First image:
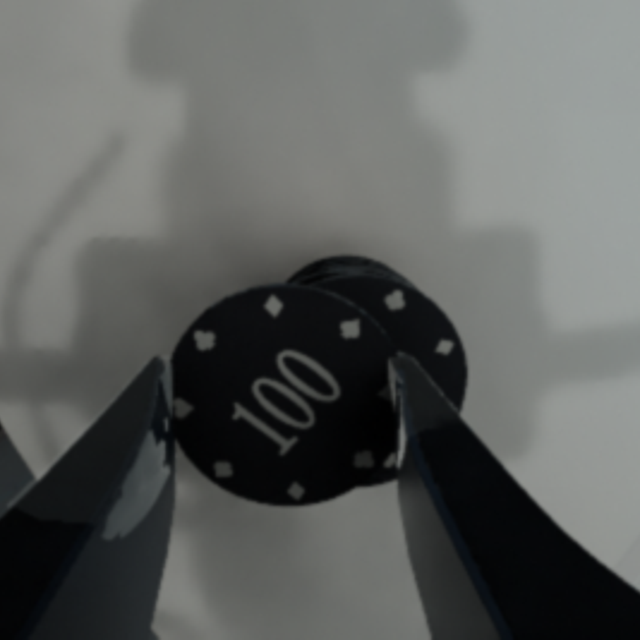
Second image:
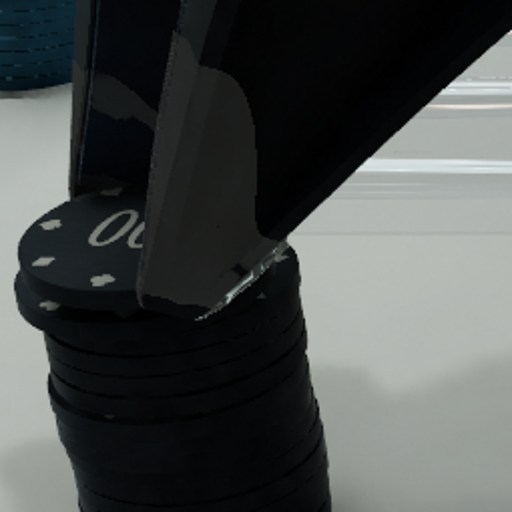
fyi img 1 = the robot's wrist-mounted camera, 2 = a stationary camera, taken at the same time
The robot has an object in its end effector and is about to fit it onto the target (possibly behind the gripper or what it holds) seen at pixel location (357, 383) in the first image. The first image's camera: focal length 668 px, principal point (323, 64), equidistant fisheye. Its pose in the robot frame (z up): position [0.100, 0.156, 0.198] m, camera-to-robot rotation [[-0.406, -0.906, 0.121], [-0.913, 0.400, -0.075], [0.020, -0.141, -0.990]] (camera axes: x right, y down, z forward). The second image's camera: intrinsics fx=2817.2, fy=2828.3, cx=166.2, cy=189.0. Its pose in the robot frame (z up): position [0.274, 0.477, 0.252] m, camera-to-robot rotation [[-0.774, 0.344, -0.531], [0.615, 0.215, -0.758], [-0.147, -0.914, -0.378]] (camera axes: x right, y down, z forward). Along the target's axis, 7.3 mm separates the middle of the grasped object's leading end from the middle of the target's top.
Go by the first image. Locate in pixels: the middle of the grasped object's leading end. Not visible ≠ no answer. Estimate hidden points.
(285, 397)
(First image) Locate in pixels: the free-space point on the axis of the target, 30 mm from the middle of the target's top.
(373, 455)
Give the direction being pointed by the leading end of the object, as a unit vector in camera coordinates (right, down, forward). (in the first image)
[-0.01, 0.15, 0.99]
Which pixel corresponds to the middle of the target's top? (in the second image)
(142, 264)
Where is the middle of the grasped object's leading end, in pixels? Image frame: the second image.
(154, 248)
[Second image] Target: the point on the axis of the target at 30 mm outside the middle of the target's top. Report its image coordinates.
(111, 73)
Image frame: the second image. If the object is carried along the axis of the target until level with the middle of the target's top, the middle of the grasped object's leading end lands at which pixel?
(162, 295)
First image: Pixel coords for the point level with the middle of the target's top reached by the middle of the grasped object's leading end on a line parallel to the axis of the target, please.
(287, 382)
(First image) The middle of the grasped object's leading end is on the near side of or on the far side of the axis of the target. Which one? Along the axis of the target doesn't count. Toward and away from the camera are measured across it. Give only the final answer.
near side
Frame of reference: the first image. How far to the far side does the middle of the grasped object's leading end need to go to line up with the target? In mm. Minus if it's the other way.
1
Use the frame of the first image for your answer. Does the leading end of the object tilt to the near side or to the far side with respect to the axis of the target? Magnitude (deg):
far side, 1°
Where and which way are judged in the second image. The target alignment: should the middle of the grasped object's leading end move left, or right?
left
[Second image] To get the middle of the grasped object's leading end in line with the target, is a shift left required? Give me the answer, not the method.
yes
